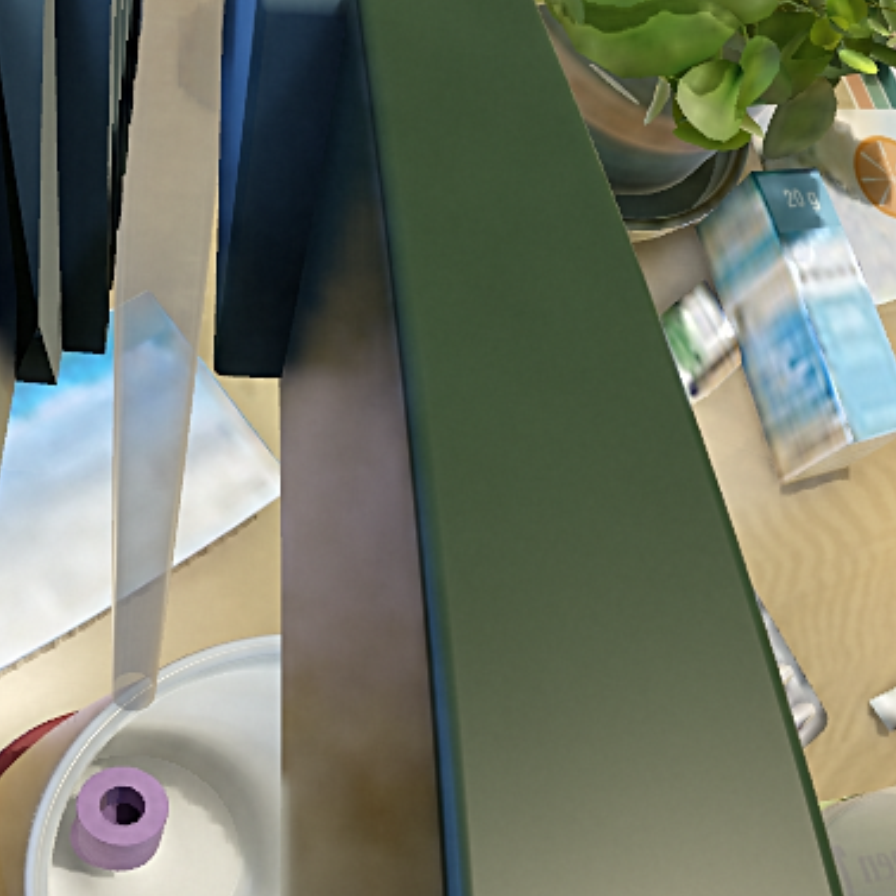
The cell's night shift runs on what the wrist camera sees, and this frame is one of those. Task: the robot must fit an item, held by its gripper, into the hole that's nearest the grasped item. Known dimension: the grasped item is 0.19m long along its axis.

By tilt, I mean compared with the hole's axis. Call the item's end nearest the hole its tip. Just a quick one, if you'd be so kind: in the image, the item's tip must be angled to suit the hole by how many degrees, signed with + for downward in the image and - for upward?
+3°
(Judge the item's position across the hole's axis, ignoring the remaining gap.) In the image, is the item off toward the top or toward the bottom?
Top
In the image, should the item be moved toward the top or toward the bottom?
Bottom
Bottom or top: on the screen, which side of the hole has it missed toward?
top
